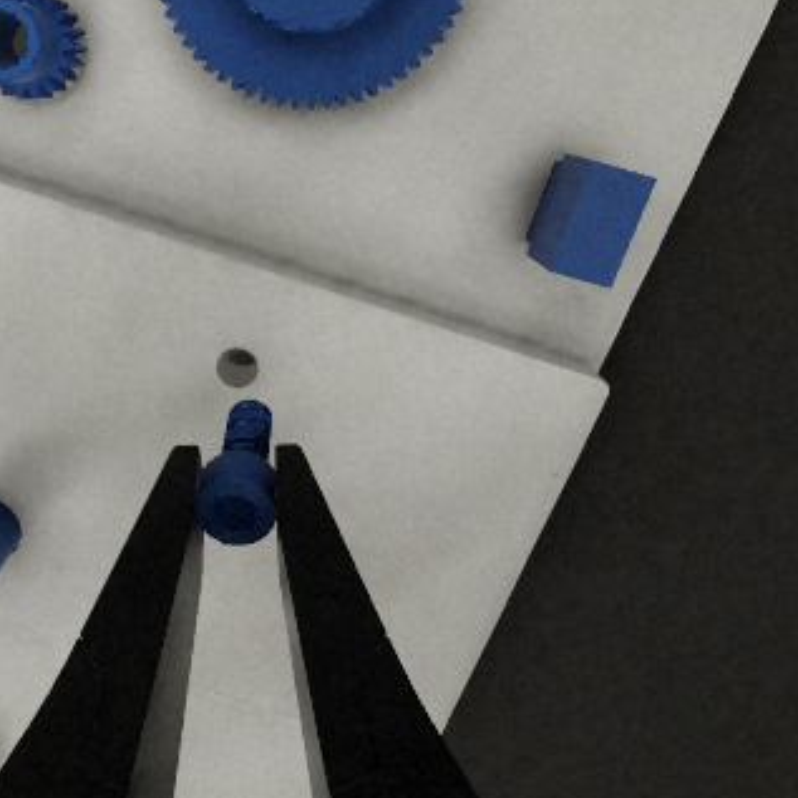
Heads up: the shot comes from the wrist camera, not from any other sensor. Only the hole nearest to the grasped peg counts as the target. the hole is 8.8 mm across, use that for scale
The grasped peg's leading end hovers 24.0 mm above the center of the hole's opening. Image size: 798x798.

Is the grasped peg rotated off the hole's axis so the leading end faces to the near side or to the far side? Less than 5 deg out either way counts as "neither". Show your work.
Leading end at (250, 416)
20 mm back along its center line: (240, 479)
If it were straight, that would be at (241, 465)
The difference has a component of 14.3 px to the far side
At about 5.57 px/mm, that's 14.3 / 5.57 = 2.6 mm
Its back end leans asin(2.6 / 20) = 7° that way, so its leading end points to the near side
Answer: near side
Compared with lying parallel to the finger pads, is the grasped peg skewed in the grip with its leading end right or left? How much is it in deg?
4 deg right
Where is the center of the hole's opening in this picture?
(237, 368)
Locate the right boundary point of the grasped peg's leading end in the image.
(272, 421)
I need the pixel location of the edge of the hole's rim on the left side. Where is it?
(217, 363)
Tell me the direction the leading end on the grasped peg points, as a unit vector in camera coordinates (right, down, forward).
[0.10, -0.39, 0.92]
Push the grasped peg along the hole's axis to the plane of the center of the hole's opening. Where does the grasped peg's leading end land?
(258, 372)
